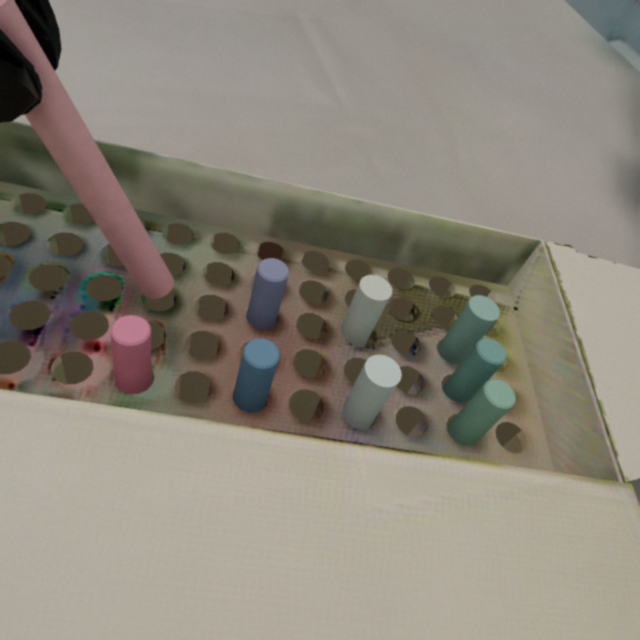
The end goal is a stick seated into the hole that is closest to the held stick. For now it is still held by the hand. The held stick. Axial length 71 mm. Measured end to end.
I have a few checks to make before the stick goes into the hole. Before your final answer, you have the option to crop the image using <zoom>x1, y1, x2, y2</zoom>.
<zoom>80, 180, 240, 340</zoom>
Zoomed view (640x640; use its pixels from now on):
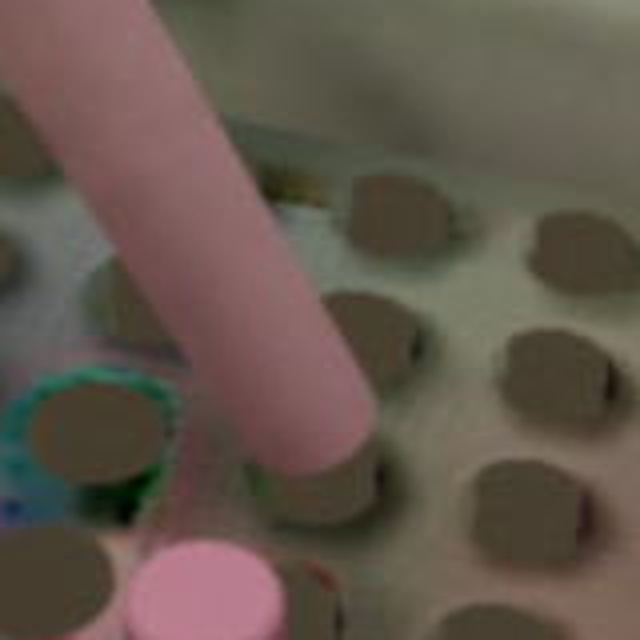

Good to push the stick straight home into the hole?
No. Swing the stick's upper end 21° to the right and 3° away from the viewer, pivoting on its lower end. Then guide it straight in.

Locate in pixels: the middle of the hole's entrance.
(315, 471)

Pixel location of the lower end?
(310, 420)

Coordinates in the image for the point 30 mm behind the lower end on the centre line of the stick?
(100, 79)

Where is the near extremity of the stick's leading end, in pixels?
(310, 474)

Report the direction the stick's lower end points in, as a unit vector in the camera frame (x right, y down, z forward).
[0.11, 0.54, 0.84]

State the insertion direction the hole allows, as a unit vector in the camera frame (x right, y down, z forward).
[-0.24, 0.61, 0.75]

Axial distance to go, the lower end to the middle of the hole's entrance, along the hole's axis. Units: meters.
0.0048 m

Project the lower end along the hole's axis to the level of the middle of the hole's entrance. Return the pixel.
(309, 469)

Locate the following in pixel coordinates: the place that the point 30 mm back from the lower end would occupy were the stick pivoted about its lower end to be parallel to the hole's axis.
(316, 45)

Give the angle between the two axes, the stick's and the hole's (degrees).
21°

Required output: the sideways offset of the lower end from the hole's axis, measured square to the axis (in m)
0.0004 m
